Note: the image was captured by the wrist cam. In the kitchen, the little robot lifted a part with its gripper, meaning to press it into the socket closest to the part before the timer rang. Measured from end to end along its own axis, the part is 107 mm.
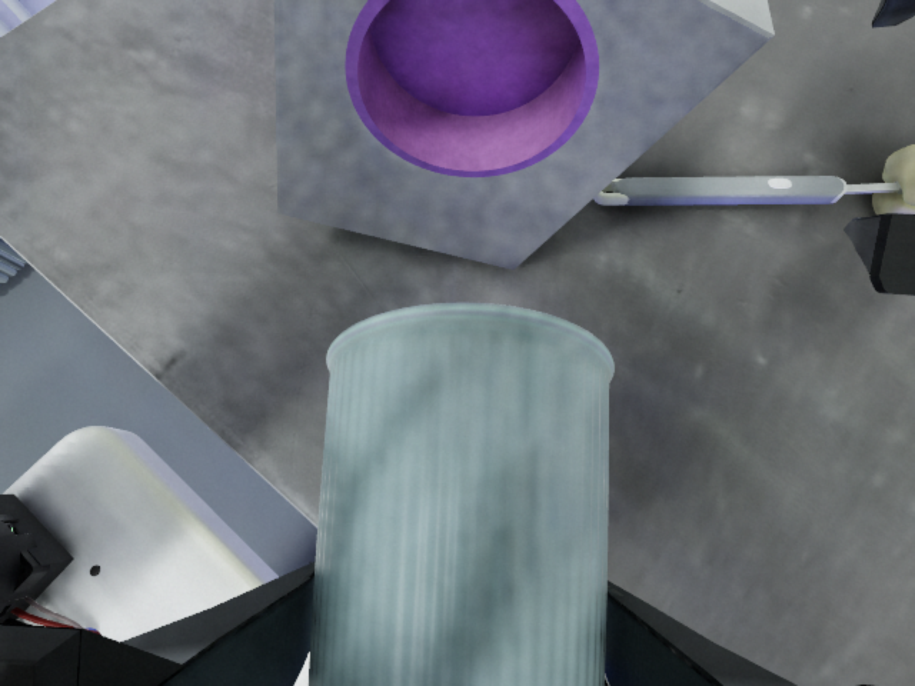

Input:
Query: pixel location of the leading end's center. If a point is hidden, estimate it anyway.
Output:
(467, 373)
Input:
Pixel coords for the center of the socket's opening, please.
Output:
(469, 94)
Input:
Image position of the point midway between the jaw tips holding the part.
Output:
(457, 590)
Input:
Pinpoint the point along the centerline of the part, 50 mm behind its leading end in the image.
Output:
(459, 557)
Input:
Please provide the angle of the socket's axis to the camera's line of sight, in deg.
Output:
43°
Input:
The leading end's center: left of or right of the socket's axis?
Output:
Right
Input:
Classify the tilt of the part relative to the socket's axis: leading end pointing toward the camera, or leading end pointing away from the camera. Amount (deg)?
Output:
Away, 8°
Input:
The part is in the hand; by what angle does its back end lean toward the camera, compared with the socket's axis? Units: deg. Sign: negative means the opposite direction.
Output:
+8
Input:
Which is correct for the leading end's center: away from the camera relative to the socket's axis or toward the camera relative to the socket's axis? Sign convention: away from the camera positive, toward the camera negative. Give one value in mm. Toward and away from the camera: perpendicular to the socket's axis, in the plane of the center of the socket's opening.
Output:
0.0
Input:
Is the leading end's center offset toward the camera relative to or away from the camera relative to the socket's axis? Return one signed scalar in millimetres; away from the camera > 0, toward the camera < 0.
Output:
0.0
